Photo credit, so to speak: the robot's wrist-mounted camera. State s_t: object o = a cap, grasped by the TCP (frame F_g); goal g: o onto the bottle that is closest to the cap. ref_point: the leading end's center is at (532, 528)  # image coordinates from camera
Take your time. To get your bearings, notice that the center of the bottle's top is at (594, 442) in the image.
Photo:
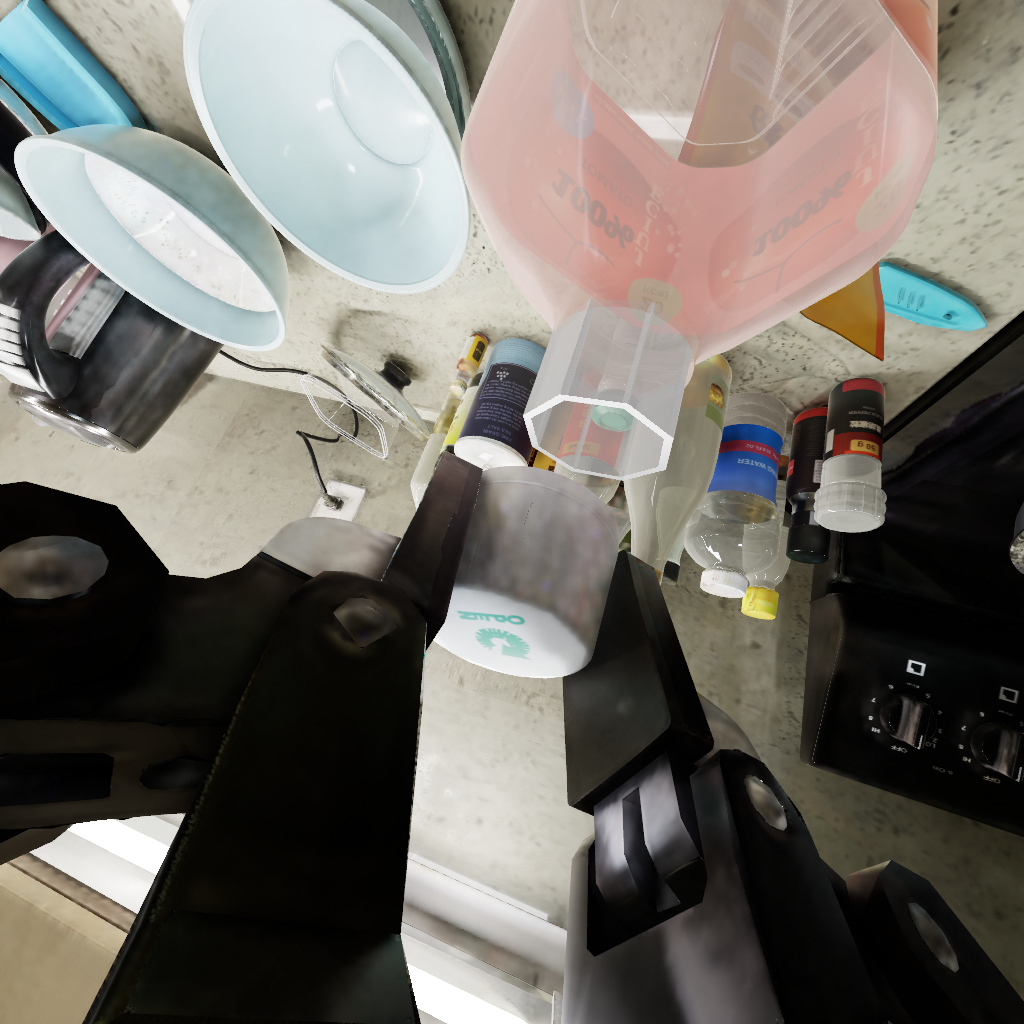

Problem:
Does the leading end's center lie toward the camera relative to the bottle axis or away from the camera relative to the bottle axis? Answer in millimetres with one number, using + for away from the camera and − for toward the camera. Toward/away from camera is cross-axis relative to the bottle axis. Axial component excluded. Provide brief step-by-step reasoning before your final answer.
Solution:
Leading end at (532, 528), bottle at (594, 442)
Gap along the axis ≈ 15.2 mm
Pushed straight on, it lands at (553, 460)
Its miss has a component of 28.5 px away from the camera
Scale that way ≈ 2.52 px/mm
Offset = 28.5 / 2.52 = 11.3 mm
So: 11.3
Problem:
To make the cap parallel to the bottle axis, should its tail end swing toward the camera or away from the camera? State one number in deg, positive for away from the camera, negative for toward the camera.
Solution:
21
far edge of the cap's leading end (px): (522, 573)
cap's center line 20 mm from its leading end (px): (505, 620)
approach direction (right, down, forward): [0.30, -0.90, 0.32]
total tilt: 21°
